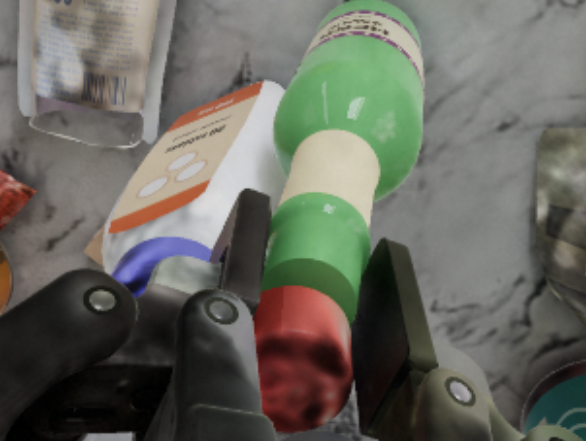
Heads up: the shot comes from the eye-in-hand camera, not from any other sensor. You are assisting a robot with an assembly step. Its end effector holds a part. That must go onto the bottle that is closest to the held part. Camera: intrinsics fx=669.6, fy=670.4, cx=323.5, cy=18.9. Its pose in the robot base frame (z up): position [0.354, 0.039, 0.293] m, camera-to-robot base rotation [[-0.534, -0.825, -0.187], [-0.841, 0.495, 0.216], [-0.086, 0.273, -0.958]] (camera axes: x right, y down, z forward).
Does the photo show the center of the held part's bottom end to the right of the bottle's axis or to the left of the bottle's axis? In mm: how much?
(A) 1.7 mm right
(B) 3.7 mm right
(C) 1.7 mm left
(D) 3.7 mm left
C
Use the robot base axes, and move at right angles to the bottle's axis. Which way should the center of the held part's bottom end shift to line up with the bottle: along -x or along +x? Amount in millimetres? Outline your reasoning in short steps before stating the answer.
Move right ≈ 1.7 mm, along [-0.66, -0.75, 0.00]
Move to the far side ≈ -7.7 mm, along [-0.75, 0.66, 0.00]
x: 1.7 × -0.66 + -7.7 × -0.75 = 4.7 mm
Final answer: 4.7 mm +x
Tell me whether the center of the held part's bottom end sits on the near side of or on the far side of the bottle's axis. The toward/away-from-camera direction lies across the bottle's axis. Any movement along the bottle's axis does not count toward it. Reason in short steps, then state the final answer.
Leading end at (292, 335), bottle at (306, 302)
Gap along the axis ≈ 1.1 mm
Pushed straight on, it lands at (292, 331)
Its miss has a component of 30.9 px to the far side
Scale that way ≈ 4.01 px/mm
Offset = 30.9 / 4.01 = 7.7 mm
Final answer: far side
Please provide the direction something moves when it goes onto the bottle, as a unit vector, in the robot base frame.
[0.00, 0.00, -1.00]
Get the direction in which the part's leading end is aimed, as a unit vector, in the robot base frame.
[0.04, 0.06, -1.00]
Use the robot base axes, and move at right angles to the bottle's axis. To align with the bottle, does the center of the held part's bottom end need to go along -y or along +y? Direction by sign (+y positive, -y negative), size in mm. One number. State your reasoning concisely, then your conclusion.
Move right ≈ 1.7 mm, along [-0.66, -0.75, 0.00]
Move to the far side ≈ -7.7 mm, along [-0.75, 0.66, 0.00]
y: 1.7 × -0.75 + -7.7 × 0.66 = -6.4 mm
Final answer: -6.4
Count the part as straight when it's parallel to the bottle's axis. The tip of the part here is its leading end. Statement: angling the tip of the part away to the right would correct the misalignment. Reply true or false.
true
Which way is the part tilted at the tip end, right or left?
Left
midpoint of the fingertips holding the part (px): (310, 249)
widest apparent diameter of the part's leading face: 117 px
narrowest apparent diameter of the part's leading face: 97 px
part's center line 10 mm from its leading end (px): (289, 372)
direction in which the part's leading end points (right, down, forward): [0.01, -0.27, 0.96]
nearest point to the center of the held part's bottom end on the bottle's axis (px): (305, 306)
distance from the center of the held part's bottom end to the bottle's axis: 7.9 mm
